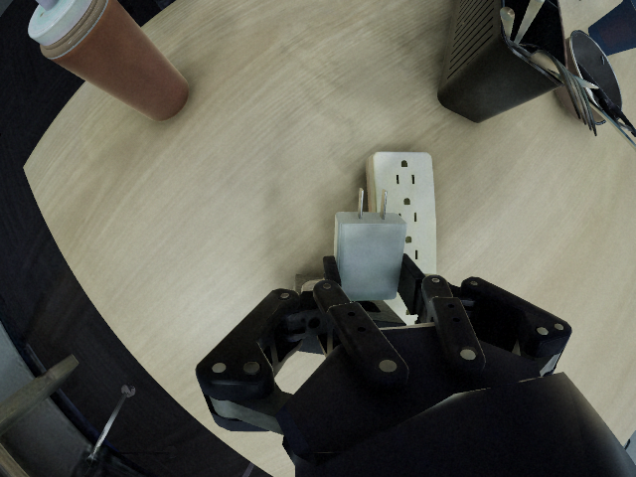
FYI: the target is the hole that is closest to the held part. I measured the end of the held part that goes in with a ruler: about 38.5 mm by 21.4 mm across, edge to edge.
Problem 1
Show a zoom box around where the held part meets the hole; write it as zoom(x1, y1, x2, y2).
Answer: zoom(230, 140, 450, 360)
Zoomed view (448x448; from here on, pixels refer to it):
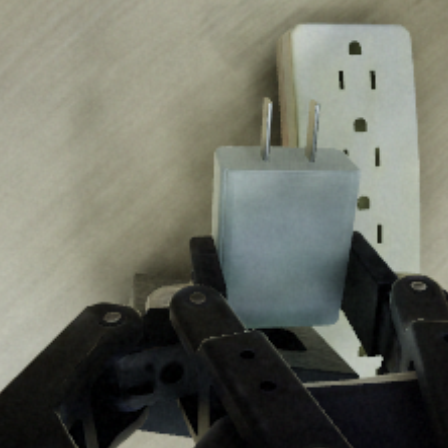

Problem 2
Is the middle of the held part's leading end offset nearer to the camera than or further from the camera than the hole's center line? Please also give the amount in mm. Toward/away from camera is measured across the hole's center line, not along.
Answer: Can't tell exactly from this view: somewhere between 5.0 mm nearer and 5.0 mm further. A closer look or another angle would help.

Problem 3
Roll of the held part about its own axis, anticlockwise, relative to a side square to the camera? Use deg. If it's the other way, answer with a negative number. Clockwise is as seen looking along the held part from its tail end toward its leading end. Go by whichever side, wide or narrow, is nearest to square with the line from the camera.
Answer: 15

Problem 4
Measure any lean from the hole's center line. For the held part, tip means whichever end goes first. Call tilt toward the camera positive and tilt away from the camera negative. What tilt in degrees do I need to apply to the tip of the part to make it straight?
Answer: +20°

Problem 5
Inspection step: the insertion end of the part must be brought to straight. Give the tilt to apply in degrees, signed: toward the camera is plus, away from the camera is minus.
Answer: 20°

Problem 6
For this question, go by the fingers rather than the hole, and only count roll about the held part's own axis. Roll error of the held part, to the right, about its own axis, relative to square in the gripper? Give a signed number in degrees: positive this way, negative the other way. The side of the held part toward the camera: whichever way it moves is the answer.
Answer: 1
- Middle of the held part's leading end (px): (272, 309)
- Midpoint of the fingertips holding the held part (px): (274, 261)
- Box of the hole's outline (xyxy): [174, 313, 305, 351]
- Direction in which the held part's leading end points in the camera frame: [-0.02, 0.92, 0.38]
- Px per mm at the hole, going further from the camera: 0.9
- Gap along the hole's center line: 8.7 mm
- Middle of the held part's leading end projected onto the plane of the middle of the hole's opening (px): (266, 336)
